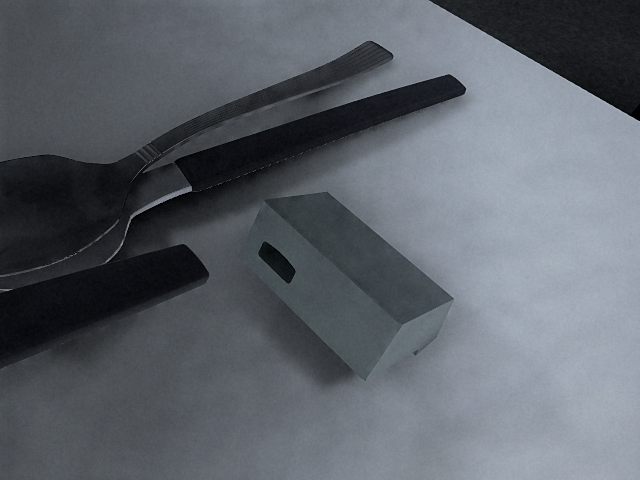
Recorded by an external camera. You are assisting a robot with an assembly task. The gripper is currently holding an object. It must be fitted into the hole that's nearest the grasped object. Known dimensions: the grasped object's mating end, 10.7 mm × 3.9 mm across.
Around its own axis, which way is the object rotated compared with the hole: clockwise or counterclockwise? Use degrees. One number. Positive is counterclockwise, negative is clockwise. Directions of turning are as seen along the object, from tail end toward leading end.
-5
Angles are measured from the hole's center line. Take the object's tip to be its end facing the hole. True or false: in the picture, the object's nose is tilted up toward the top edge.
True
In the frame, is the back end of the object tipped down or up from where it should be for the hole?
down
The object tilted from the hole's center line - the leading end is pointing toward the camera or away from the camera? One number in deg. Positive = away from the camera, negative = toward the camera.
-8
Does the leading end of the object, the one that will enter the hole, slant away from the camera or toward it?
toward
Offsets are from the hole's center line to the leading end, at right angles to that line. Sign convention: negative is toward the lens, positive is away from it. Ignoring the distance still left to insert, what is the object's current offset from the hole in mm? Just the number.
-2
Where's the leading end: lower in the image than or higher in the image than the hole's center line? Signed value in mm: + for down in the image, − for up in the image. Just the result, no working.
-4
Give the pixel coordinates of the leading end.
(198, 261)
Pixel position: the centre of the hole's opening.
(276, 261)
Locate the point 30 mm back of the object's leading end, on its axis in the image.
(56, 308)
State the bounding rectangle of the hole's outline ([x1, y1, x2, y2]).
[258, 242, 295, 282]
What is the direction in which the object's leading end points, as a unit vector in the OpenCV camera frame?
[0.68, -0.25, 0.69]
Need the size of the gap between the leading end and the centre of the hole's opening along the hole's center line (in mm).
26 mm
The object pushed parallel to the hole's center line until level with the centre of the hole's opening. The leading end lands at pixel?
(279, 243)
